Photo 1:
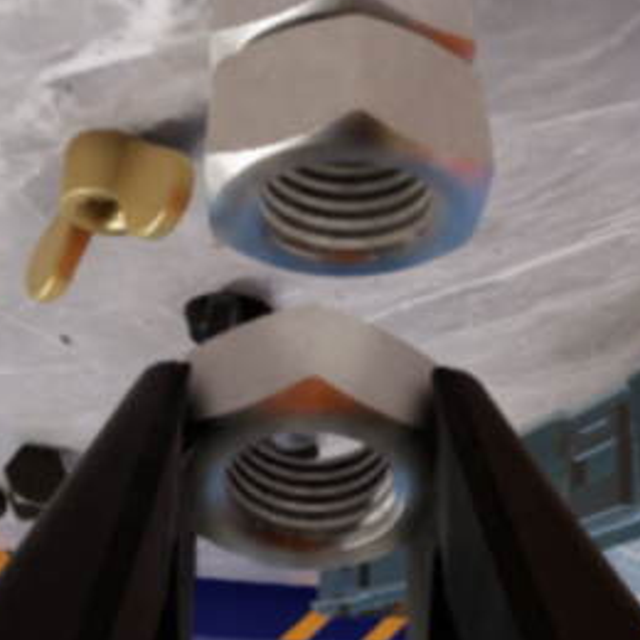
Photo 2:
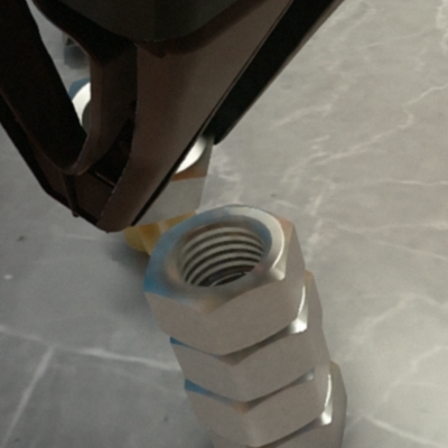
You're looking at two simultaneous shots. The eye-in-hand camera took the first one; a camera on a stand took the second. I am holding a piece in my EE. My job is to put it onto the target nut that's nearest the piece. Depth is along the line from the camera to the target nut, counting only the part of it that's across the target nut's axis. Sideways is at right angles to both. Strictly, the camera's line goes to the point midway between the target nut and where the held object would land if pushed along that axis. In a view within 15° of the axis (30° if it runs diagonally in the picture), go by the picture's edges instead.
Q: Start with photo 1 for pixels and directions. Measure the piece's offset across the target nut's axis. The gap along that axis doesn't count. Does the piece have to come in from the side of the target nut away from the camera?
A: Yes
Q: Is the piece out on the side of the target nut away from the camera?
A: Yes
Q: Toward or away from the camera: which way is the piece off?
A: Away from the camera
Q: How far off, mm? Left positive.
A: 2.9 mm
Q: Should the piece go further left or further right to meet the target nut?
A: right
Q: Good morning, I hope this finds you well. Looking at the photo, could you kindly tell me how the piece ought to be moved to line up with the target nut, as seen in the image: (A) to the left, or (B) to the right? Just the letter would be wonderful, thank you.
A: B
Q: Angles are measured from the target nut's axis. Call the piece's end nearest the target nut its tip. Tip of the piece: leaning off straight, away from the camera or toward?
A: Away
